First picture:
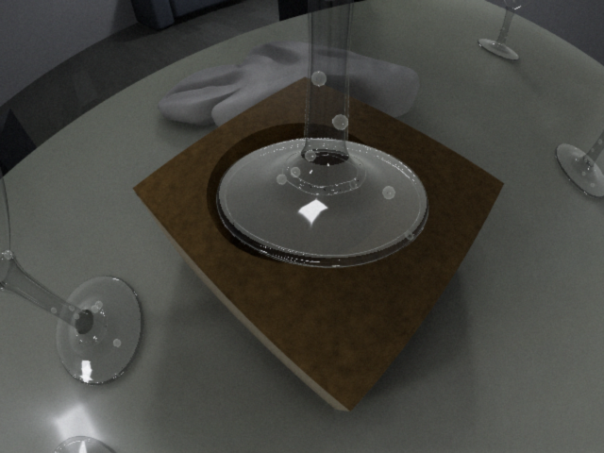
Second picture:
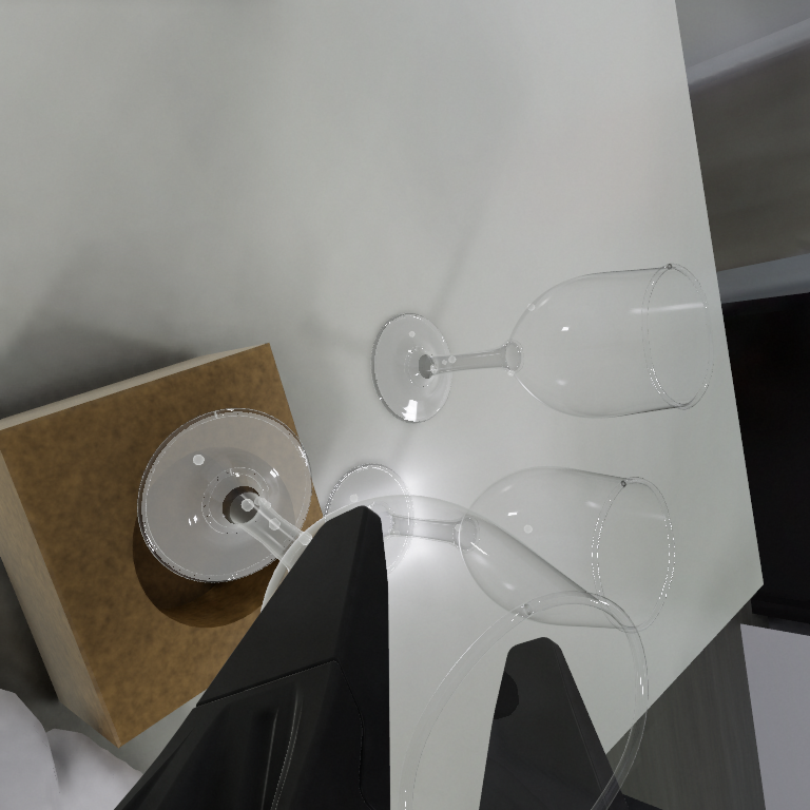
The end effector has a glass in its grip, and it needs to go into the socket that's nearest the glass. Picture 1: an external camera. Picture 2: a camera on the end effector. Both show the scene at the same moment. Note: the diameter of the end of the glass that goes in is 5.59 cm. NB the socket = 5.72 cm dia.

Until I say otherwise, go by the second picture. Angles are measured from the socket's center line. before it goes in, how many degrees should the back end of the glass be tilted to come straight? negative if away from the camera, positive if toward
-7°
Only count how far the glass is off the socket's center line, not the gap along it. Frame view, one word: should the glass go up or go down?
down
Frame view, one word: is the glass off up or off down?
up
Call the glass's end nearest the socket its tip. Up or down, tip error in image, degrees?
Up 15°
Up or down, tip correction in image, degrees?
Down 15°
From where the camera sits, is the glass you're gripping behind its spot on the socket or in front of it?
In front
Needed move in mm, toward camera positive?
-4.3 mm
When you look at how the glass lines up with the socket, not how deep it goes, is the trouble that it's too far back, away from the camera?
No
